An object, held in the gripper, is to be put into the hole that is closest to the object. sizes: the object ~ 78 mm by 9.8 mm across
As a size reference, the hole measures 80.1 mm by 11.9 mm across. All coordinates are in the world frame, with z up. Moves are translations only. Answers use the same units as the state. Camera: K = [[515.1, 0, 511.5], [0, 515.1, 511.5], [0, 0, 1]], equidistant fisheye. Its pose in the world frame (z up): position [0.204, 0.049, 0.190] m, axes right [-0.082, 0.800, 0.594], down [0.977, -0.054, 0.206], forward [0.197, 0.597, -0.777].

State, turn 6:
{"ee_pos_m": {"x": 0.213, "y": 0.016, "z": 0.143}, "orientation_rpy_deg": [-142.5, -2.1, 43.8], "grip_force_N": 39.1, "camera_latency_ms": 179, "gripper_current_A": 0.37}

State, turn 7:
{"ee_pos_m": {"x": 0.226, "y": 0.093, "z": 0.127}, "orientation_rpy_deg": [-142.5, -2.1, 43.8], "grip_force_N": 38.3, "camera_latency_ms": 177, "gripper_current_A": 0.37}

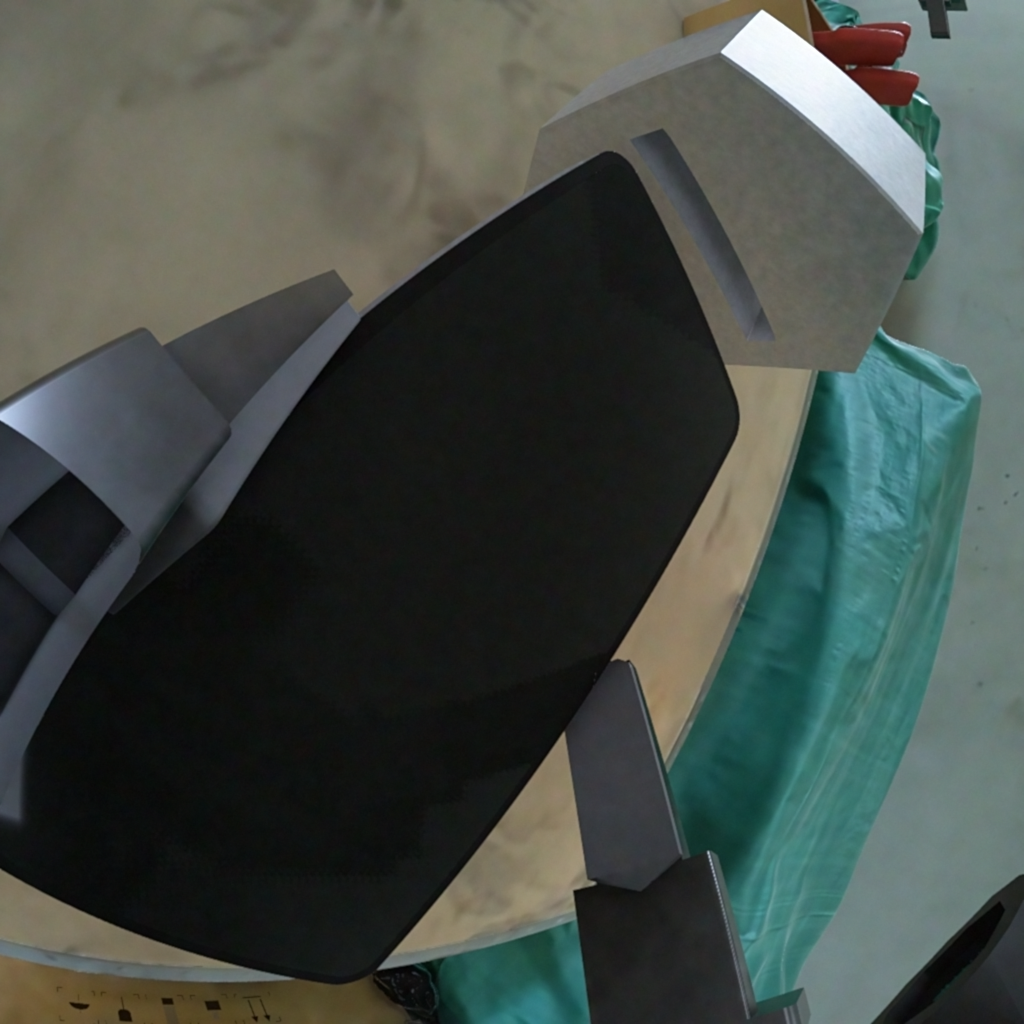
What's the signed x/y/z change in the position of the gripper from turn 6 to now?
{"x": 0.013, "y": 0.077, "z": -0.016}
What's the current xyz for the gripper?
{"x": 0.226, "y": 0.093, "z": 0.127}
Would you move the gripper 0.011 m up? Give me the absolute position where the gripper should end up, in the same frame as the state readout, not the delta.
{"x": 0.226, "y": 0.093, "z": 0.138}
